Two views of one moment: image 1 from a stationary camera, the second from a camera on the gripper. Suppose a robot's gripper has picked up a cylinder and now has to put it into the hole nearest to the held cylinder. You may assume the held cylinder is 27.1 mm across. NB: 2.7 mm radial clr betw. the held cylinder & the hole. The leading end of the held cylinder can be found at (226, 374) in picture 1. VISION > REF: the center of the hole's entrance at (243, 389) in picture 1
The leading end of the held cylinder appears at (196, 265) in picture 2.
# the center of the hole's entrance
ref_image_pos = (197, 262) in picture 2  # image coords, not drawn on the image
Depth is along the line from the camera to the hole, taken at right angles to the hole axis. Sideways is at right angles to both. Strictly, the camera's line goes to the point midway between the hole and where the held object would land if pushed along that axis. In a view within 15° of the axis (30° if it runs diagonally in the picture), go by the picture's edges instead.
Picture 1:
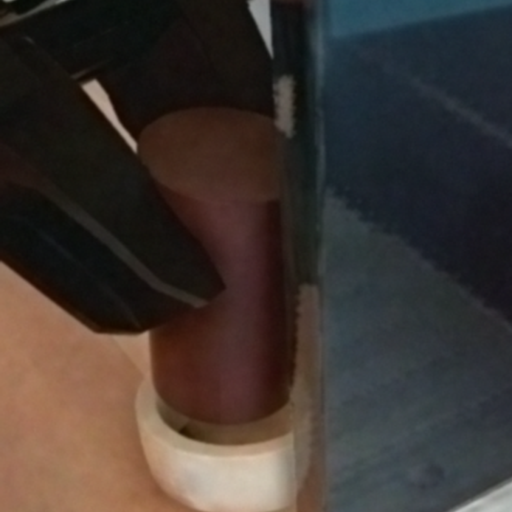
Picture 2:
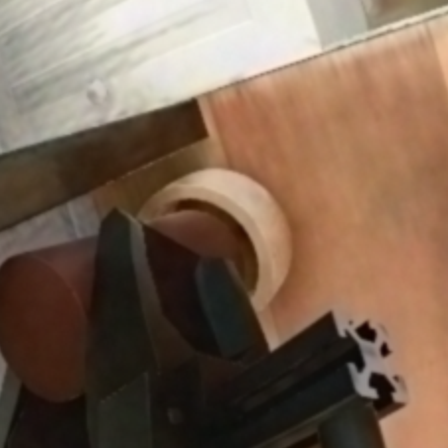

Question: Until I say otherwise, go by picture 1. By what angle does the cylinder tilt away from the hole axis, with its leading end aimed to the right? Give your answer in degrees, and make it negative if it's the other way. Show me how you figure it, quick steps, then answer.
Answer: Leading end at (226, 374)
50 mm back along its center line: (229, 156)
If it were straight, that would be at (186, 134)
The difference has a component of 39.0 px to the right
At about 6.56 px/mm, that's 39.0 / 6.56 = 5.9 mm
Its rear end leans asin(5.9 / 50) = 7° that way, so its leading end points to the left
Answer: -7
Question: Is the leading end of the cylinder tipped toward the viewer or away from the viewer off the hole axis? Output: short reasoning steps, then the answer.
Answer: If it were straight, the cylinder would be seen about 52° from end-on
It's seen about 45° from end-on
Its rear end leans 52 - 45 = 7° toward the viewer, so its leading end points away from the viewer
Answer: Away
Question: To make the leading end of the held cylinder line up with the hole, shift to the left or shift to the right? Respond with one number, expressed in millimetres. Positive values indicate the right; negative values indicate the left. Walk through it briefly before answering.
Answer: Leading end at (226, 374), hole at (243, 389)
Gap along the axis ≈ 5.9 mm
Pushed straight in, it lands at (230, 398)
Its miss has a component of 13.7 px to the left
Scale that way ≈ 5.27 px/mm
Offset = 13.7 / 5.27 = 2.6 mm
Answer: 2.6
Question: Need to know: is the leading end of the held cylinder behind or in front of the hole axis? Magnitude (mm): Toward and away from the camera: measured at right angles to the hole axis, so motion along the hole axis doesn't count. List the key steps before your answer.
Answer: Picture 1: leading end at (226, 374), hole at (243, 389)
Picture 2: leading end at (196, 265), hole at (197, 262)
Let g be the gap along the axis, d the offset away from picture 1's camera, and s the offset to the right in picture 1
s ≈ -2.6 mm
In picture 1 it looks 3.3 mm out along the axis: 0.78 g + 0.63 d = 3.3
In picture 2 it looks 0.5 mm across the axis (down is positive): 0.66 d - 0.75 s = 0.5
Solving: g = 6.0 mm, d = -2.2 mm
Answer: In front, 2.2 mm
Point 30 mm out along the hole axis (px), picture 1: (223, 262)
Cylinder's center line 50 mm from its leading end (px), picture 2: (38, 329)
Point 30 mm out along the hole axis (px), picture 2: (132, 315)
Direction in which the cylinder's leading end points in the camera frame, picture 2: [0.67, -0.08, 0.73]
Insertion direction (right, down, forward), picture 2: [0.58, -0.22, 0.78]
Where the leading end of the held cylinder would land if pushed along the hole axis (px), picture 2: (206, 256)
